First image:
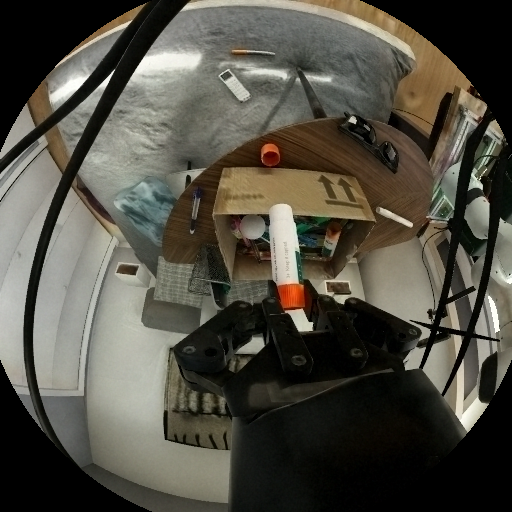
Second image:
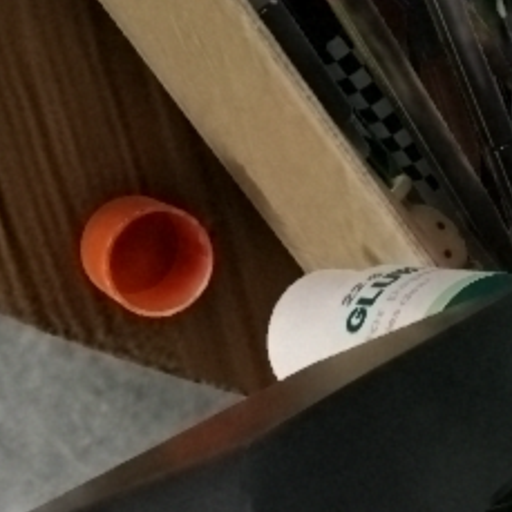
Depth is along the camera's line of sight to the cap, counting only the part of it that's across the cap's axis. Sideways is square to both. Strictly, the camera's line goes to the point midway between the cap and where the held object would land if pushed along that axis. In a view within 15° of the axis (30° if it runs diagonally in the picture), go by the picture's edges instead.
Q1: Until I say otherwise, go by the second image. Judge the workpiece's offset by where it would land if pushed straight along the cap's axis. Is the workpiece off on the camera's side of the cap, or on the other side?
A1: the camera's side

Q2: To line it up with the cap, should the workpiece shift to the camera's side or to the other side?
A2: the other side

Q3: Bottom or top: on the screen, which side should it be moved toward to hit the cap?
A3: bottom

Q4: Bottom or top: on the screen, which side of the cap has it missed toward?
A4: top

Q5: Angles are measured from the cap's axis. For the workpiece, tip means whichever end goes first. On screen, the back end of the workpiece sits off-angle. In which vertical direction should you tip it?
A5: Down

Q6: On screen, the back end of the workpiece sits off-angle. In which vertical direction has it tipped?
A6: Up
